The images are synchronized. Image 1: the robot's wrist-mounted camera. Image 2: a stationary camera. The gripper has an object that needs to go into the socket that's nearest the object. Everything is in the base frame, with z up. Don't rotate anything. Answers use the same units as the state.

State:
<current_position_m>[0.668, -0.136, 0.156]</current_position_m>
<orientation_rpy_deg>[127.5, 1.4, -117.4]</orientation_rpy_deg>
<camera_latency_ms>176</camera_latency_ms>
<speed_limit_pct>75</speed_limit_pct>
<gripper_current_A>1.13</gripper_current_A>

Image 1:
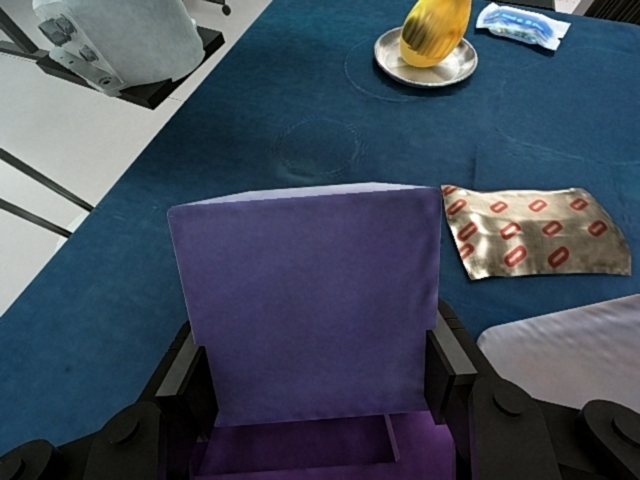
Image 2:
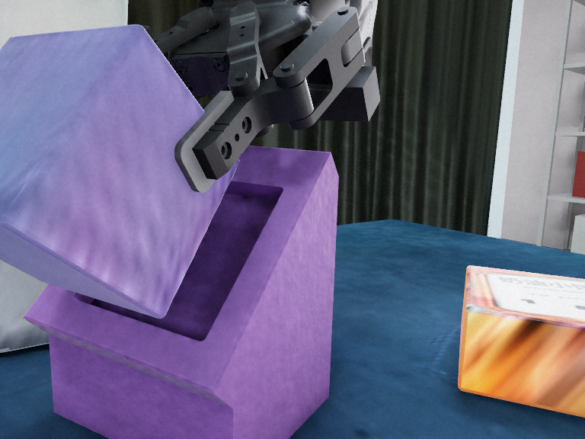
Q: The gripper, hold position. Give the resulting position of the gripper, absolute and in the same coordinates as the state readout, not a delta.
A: [0.668, -0.136, 0.156]
